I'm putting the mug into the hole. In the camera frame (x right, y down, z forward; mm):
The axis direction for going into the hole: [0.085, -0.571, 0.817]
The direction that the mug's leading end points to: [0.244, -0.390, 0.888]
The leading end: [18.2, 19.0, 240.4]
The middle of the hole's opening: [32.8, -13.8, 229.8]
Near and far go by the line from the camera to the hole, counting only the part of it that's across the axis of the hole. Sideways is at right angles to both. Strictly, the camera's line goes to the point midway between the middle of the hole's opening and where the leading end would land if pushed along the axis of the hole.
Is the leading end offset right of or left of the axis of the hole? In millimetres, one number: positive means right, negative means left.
-15.8
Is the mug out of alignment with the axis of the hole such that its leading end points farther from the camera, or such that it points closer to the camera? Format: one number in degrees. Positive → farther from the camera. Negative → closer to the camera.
12
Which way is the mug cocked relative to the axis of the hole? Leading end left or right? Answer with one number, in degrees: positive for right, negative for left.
9
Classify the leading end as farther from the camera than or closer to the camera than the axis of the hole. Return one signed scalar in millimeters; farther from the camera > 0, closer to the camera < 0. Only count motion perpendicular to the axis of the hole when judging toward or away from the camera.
32.0
